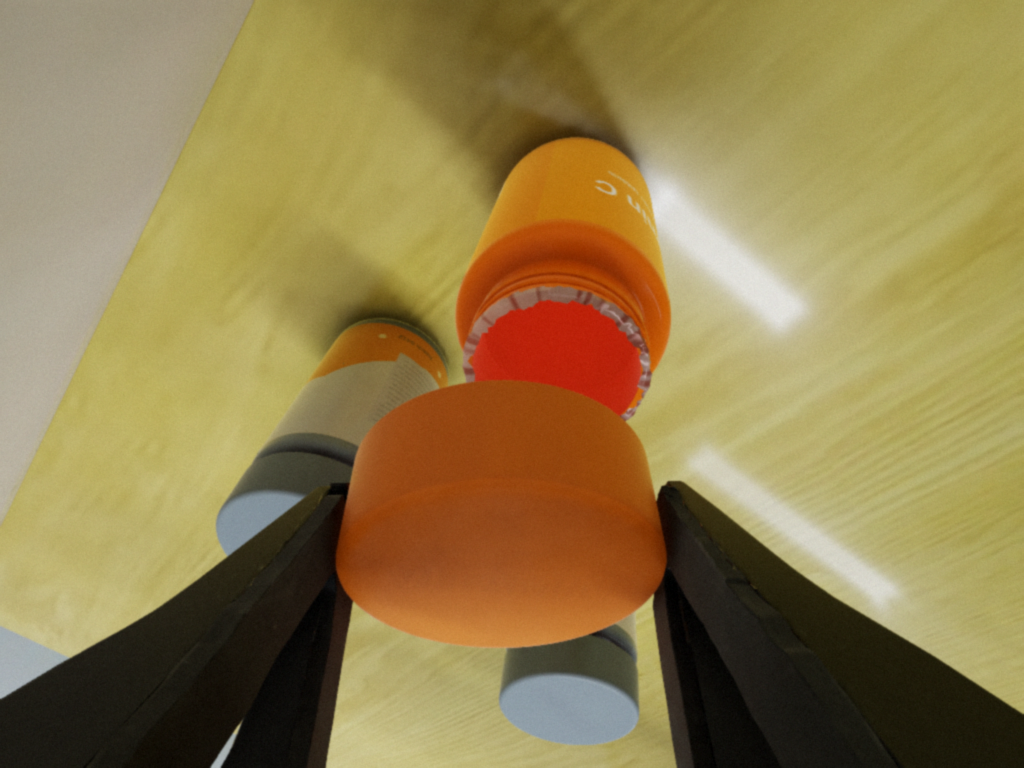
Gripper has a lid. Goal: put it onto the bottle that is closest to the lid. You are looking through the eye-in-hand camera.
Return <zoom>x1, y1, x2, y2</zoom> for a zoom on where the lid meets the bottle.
<zoom>270, 110, 790, 630</zoom>
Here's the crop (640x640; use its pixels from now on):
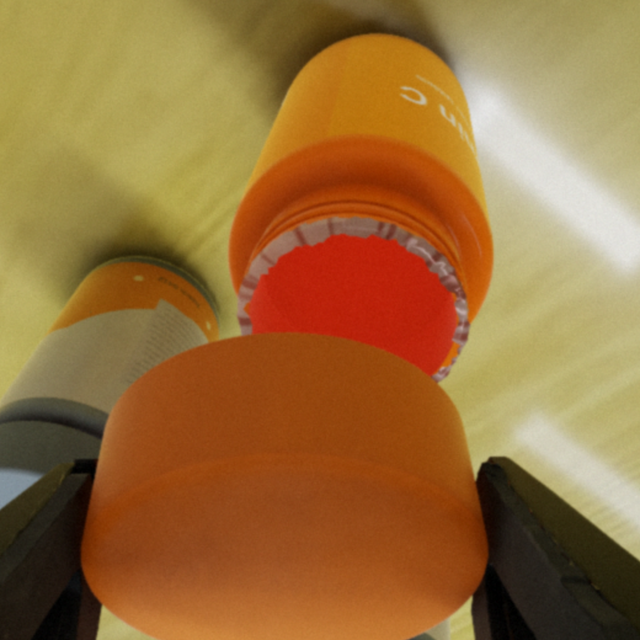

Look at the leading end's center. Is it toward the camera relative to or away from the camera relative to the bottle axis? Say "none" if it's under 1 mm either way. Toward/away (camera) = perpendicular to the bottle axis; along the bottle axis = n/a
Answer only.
Away

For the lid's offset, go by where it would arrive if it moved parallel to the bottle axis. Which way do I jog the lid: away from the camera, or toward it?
toward

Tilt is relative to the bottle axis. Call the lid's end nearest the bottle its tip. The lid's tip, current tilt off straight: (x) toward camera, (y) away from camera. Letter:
x

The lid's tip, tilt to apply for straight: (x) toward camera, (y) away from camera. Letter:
y

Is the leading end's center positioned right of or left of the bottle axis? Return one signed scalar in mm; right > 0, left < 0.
-6.9

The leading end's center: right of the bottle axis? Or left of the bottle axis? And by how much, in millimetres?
6.9 mm left
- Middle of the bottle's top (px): (351, 325)
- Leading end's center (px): (285, 459)
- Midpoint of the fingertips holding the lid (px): (285, 496)
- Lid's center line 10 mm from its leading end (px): (285, 521)
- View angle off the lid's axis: 53°
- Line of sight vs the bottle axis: 35°
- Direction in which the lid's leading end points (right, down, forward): [-0.02, -0.69, 0.72]
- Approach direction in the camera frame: [0.13, -0.58, 0.80]
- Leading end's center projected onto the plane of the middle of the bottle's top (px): (310, 329)
